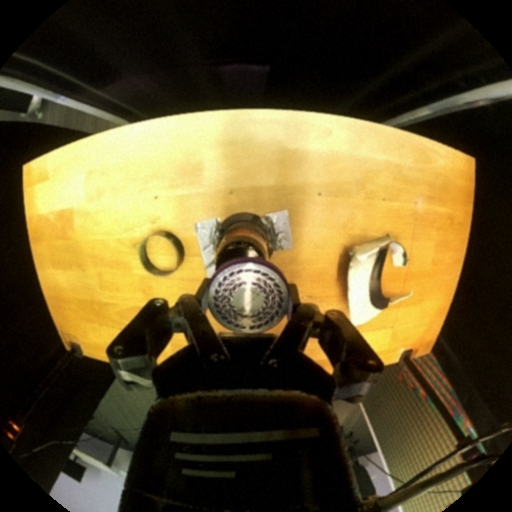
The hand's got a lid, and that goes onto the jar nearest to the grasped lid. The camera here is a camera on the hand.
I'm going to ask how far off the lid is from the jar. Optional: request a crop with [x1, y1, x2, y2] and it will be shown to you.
[140, 190, 320, 370]
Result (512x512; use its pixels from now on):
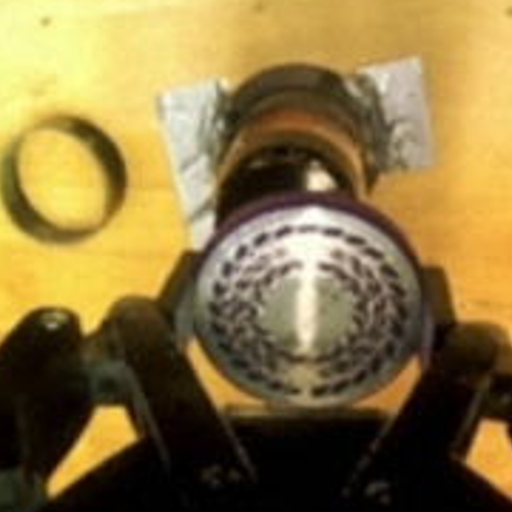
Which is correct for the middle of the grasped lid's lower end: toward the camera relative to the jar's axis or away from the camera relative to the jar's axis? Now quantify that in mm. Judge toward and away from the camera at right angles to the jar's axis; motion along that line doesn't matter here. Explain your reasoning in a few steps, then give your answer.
Leading end at (308, 301), jar at (284, 229)
Gap along the axis ≈ 84.6 mm
Pushed straight on, it lands at (313, 201)
Its miss has a component of 30.8 px toward the camera
Scale that way ≈ 2.27 px/mm
Offset = 30.8 / 2.27 = 13.6 mm
Answer: 13.6 mm toward
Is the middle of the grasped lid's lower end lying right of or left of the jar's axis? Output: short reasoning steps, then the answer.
Leading end at (308, 301), jar at (284, 229)
Gap along the axis ≈ 84.6 mm
Pushed straight on, it lands at (313, 201)
Its miss has a component of 25.8 px right
Scale that way ≈ 2.42 px/mm
Offset = 25.8 / 2.42 = 10.7 mm
Answer: right
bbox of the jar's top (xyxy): [213, 160, 356, 292]
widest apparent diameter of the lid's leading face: 232 px
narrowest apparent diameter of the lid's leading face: 206 px
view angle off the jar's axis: 22°
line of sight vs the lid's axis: 27°
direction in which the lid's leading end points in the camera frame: [-0.01, -0.28, 0.96]
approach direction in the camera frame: [-0.01, -0.31, 0.95]
